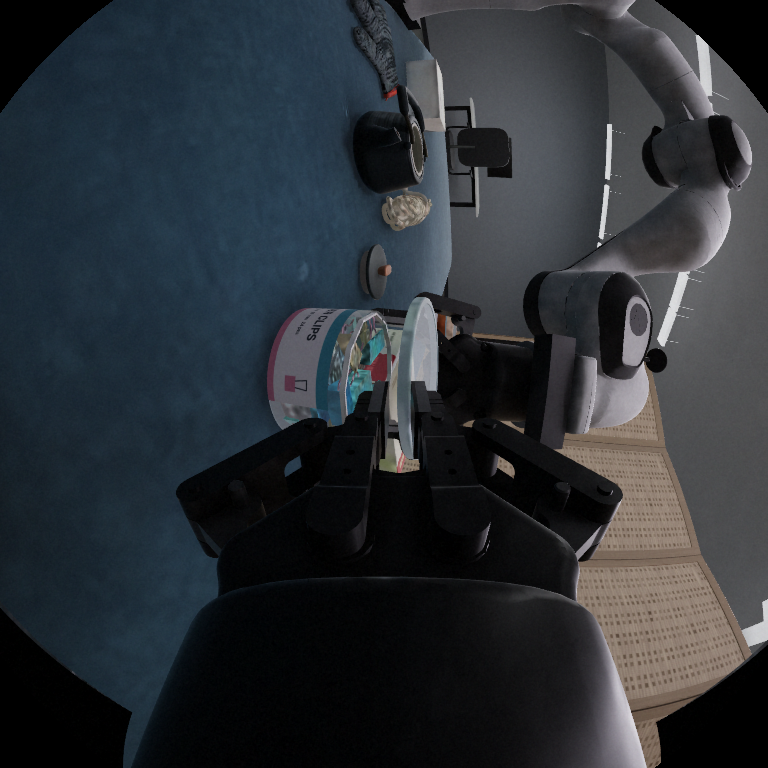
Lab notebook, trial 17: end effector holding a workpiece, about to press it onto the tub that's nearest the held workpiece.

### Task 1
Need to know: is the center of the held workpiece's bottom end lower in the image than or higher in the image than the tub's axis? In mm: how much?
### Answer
5.2 mm higher
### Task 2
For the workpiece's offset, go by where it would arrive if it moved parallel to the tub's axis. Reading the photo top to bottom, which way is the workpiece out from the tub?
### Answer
Toward the top
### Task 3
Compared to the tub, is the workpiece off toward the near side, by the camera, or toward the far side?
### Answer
Toward the near side, 11.1 mm.
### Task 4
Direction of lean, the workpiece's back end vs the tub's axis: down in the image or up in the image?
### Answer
Up
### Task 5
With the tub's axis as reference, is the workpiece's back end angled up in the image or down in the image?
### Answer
Up
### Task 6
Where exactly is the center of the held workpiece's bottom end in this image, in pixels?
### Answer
(417, 378)
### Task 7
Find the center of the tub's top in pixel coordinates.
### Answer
(373, 381)
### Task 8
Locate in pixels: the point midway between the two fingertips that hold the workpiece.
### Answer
(400, 405)
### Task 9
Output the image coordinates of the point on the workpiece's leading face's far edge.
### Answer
(430, 380)
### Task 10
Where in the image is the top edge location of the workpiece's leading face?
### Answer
(421, 300)
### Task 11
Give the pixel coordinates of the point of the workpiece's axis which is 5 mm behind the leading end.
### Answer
(425, 378)
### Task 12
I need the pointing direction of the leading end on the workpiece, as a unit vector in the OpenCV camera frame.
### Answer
[-0.95, -0.05, 0.30]
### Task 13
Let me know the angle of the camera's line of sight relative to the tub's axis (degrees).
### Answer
71
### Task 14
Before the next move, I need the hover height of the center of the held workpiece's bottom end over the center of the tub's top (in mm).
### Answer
33.5
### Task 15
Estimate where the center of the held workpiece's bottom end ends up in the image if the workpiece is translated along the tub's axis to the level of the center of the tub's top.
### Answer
(368, 373)
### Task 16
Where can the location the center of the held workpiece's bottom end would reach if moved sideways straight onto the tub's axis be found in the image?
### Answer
(420, 386)
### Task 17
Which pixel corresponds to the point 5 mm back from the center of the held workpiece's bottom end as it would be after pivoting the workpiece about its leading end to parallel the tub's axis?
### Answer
(425, 379)
